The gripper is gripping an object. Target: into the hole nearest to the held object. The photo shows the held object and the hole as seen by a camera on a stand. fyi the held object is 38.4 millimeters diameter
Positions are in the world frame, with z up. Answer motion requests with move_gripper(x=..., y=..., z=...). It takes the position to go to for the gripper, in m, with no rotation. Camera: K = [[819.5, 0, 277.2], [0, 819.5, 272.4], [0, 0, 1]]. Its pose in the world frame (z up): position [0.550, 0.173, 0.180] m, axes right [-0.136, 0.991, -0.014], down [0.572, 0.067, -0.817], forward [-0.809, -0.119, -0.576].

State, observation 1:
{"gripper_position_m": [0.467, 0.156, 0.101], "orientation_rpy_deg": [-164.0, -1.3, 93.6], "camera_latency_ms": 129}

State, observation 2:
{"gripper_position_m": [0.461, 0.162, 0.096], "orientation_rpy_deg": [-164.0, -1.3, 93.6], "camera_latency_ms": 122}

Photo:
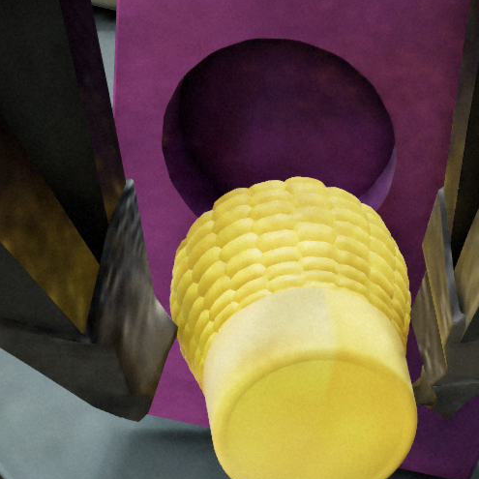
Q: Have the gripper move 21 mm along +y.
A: move_gripper(x=0.461, y=0.183, z=0.096)

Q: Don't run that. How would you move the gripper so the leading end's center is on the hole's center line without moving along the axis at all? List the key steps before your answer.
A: Now at [0.461, 0.162, 0.096]
Move by [0.000, -0.004, 0.015]
x: 0.461 + 0.000 = 0.461
y: 0.162 - 0.004 = 0.158
z: 0.096 + 0.015 = 0.111
=> move_gripper(x=0.461, y=0.158, z=0.111)
